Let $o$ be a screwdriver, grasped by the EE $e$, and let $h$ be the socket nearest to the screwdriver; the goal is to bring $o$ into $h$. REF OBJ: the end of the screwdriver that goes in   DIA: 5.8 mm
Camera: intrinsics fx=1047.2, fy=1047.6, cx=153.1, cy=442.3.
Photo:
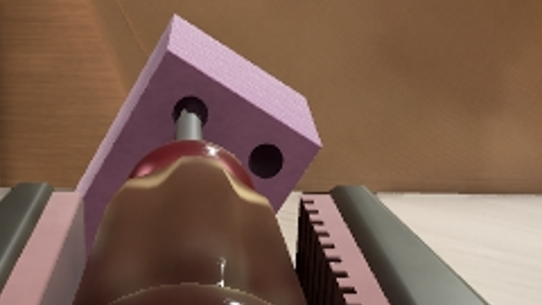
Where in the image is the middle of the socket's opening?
[190, 114]
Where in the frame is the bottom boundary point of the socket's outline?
[190, 132]
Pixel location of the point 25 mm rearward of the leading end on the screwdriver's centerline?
[188, 135]
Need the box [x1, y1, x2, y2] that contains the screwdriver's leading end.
[175, 107, 201, 134]
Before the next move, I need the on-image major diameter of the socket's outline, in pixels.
37
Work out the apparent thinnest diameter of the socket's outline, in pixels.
35
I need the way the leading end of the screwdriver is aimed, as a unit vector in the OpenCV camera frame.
[0.03, -0.41, 0.91]
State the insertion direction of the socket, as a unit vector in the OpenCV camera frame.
[0.05, -0.51, 0.86]
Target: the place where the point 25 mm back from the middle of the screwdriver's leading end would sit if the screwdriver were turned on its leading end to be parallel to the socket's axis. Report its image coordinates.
[186, 149]
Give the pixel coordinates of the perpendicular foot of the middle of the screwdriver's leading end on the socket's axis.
[189, 129]
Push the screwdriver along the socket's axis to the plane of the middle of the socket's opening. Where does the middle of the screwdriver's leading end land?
[189, 106]
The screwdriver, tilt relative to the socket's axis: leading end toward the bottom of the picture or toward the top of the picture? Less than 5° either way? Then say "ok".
down
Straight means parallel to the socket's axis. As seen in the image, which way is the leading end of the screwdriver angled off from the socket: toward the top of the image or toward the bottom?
bottom
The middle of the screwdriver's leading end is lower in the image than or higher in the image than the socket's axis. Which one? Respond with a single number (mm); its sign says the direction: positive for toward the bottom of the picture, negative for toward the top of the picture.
-1.9
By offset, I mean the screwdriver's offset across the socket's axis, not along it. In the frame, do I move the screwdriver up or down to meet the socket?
down
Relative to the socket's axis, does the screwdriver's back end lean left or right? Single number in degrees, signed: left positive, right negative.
-1
